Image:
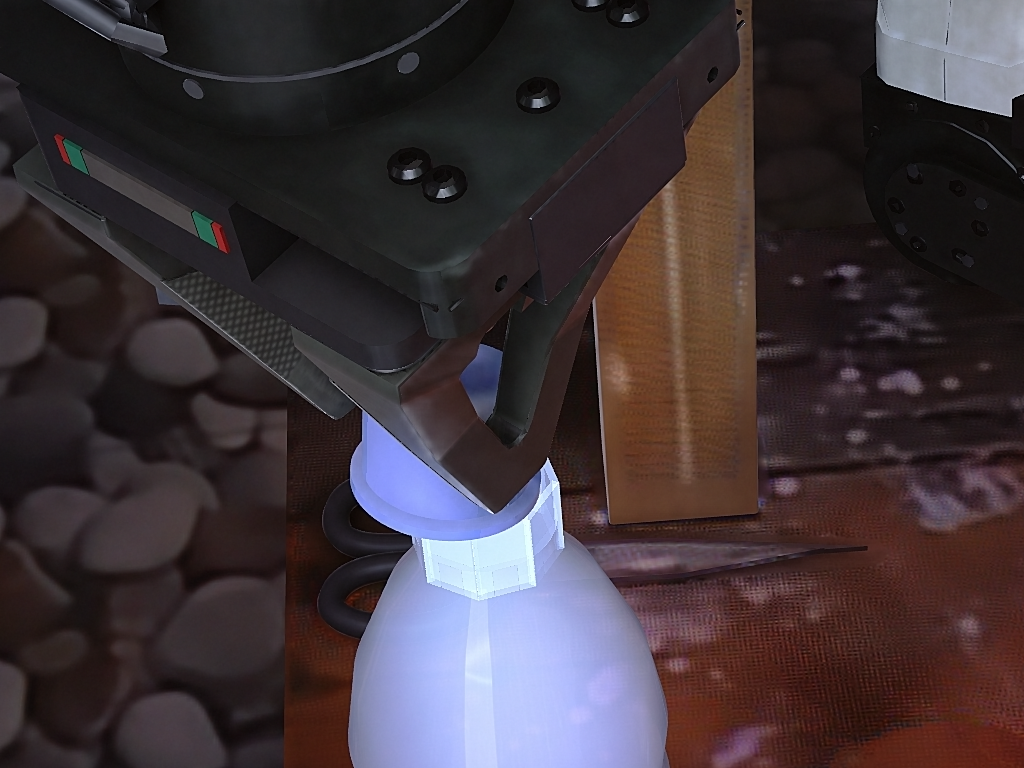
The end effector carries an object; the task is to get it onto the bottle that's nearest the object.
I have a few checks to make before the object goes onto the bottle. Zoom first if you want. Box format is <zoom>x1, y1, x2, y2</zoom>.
<zoom>210, 340, 600, 730</zoom>
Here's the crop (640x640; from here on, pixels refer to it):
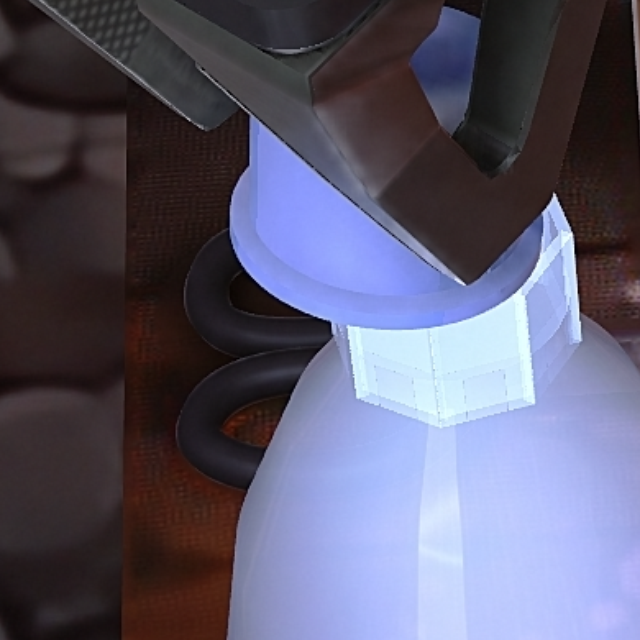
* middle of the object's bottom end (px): [386, 229]
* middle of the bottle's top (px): [445, 230]
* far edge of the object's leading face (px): [374, 135]
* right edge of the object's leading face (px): [541, 230]
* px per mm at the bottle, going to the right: 9.3
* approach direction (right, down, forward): [0.07, 0.76, 0.65]
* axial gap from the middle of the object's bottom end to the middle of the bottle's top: 7.1 mm
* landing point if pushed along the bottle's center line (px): [392, 278]

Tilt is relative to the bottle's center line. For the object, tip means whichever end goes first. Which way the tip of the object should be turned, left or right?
It should be turned to the right.

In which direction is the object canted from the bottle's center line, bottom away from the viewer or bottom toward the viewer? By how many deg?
toward, 4 deg

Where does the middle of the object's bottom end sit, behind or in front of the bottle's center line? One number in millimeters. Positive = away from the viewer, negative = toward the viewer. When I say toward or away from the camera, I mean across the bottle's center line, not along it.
-6.5

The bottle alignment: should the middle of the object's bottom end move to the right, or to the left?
right
